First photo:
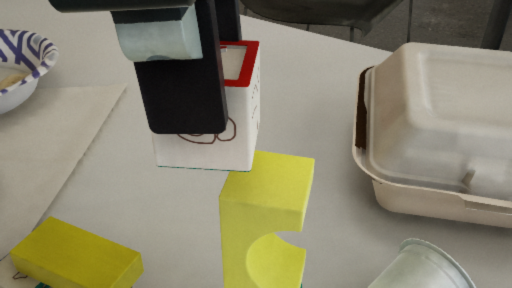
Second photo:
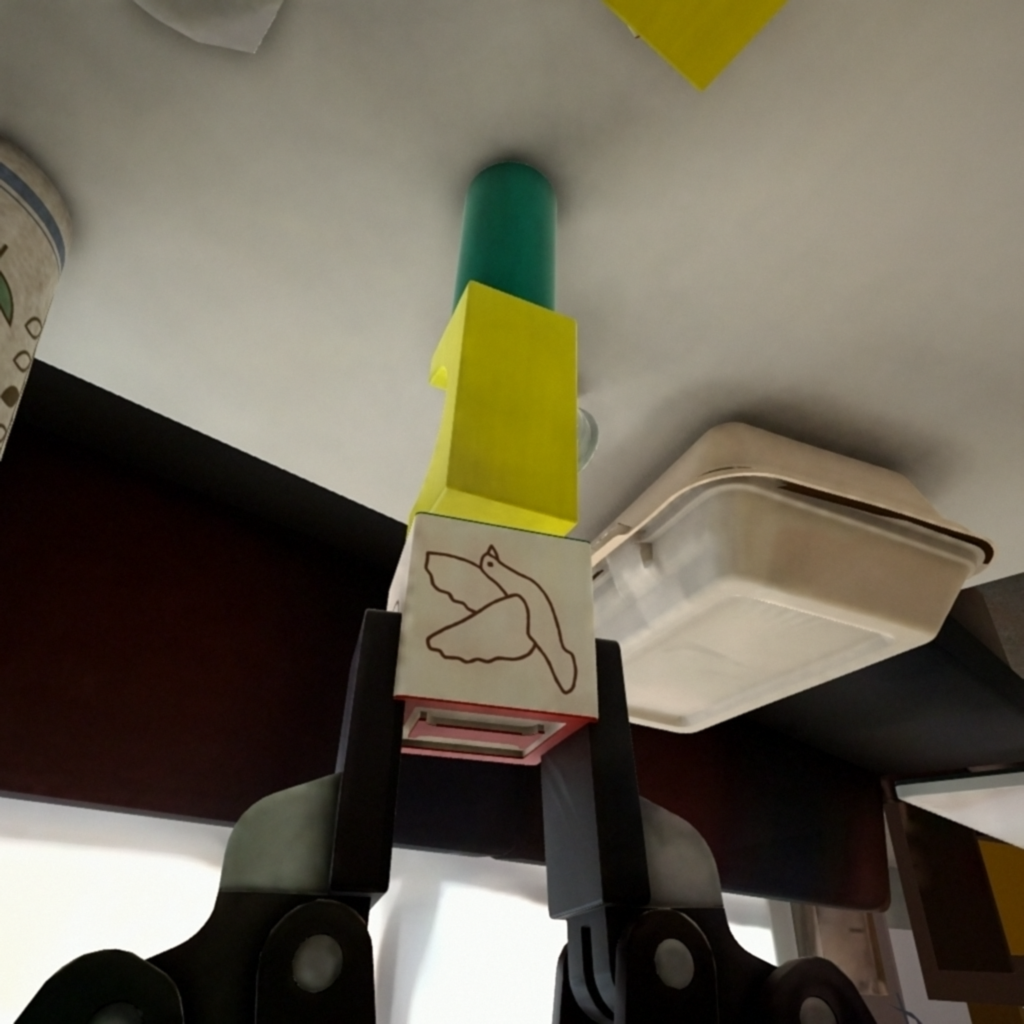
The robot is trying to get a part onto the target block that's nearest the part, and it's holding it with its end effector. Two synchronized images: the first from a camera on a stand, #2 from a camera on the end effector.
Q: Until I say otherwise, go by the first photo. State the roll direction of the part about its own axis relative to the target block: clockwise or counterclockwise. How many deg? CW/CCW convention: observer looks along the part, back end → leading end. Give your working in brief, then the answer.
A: Across its leading end, its midline runs from [167, 139] to [255, 144]
Matched to the target block, that would run from [169, 136] to [254, 147]
So it's rolled about 7° counterclockwise
Answer: 7° counterclockwise
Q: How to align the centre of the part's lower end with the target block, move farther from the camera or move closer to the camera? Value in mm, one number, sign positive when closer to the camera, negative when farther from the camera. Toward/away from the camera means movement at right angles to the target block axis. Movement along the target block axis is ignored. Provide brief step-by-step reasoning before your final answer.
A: The first photo: leading end at [211, 141], target block at [268, 176]
The second photo: leading end at [483, 567], target block at [487, 538]
Let g be the gap along the axis, d the offset away from the first photo's camera, and s the offset to the right in the first photo
s ≈ -19.7 mm
In the first photo it looks 10.9 mm out along the axis: 0.76 g + 0.64 d + 0.05 s = 10.9
In the second photo it looks -0.4 mm across the axis (right is positive): 1.0 d - 0.09 s = -0.4
Solving: g = 17.5 mm, d = -2.2 mm
Answer: -2.2
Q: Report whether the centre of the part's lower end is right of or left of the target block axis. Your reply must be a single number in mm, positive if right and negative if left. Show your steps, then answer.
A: Leading end at [211, 141], target block at [268, 176]
Gap along the axis ≈ 17.3 mm
Pushed straight on, it lands at [213, 181]
Its miss has a component of 55.4 px left
Scale that way ≈ 2.82 px/mm
Offset = 55.4 / 2.82 = 19.6 mm
Answer: -19.6
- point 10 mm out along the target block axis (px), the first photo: [269, 154]
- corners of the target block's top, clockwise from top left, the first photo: [239, 146], [315, 157], [303, 211], [217, 196]
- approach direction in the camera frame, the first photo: [-0.01, 0.80, 0.59]
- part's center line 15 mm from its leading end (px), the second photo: [479, 646]
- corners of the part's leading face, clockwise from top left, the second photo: [416, 510], [592, 541], [536, 612], [389, 590]
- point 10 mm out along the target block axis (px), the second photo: [485, 580]
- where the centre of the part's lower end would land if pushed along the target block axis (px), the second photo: [489, 487]
